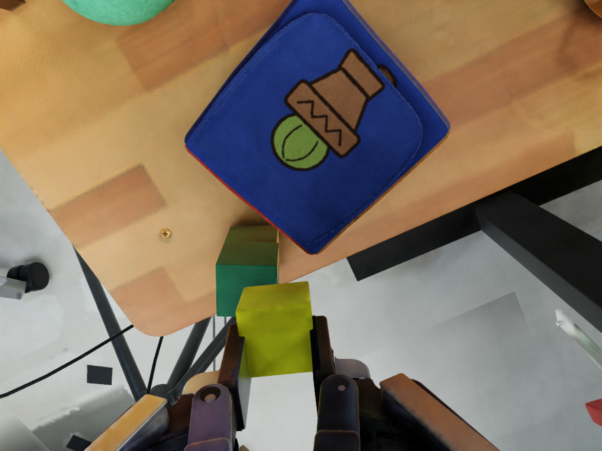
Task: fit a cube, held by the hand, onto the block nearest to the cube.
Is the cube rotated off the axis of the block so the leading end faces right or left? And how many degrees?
1° right

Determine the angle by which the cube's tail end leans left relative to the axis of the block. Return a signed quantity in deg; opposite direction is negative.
+1

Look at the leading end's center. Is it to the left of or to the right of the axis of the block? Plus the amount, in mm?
16.9 mm right

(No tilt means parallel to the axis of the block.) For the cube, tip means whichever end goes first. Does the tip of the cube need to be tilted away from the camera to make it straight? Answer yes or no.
no

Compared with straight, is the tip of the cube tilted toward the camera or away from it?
The tip is tilted 9° away from the camera.

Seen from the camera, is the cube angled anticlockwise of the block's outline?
Yes
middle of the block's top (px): x=246, y=292
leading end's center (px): x=279, y=313
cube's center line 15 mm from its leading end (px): x=278, y=328
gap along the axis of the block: 17.2 mm
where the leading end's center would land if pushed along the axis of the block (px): x=280, y=294
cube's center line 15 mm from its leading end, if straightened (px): x=278, y=333
